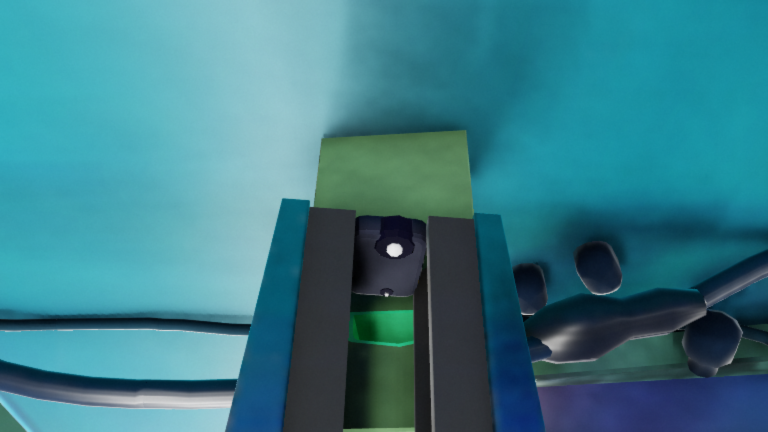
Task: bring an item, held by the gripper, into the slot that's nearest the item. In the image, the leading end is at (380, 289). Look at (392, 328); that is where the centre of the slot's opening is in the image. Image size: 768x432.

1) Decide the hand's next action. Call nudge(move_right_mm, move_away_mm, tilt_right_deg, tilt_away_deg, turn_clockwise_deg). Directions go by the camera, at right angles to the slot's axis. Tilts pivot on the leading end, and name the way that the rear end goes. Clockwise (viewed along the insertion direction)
nudge(1.0, -5.4, -11, 3, 0)
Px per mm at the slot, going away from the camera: 4.6
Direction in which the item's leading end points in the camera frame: [-0.10, 0.63, 0.77]
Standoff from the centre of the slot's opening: 5.4 mm
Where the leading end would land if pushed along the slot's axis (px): (383, 305)
